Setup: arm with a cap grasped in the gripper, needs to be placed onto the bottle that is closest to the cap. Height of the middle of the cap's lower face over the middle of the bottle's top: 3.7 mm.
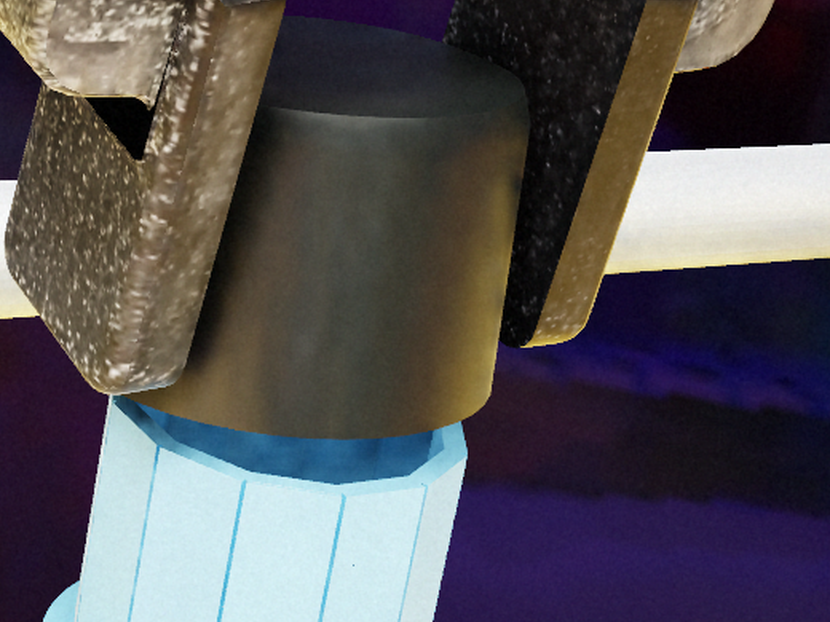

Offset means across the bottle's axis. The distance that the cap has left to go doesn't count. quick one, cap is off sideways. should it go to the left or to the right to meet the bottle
to the right

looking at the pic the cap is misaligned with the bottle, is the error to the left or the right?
to the left

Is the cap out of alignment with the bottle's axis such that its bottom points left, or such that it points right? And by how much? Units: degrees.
4° right

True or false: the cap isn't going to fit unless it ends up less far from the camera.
True

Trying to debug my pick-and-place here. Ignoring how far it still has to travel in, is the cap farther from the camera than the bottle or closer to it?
Farther

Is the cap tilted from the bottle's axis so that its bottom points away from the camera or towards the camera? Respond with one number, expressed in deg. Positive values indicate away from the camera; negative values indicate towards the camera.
-5

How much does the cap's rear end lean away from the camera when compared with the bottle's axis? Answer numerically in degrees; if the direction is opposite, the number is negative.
5
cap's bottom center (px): (278, 360)
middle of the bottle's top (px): (288, 406)
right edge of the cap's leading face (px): (493, 387)
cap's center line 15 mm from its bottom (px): (295, 196)
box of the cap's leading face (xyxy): [67, 292, 491, 440]
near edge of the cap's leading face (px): (262, 435)
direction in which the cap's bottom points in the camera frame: [-0.09, 0.97, 0.22]
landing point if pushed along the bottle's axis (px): (271, 398)
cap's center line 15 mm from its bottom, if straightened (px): (307, 202)
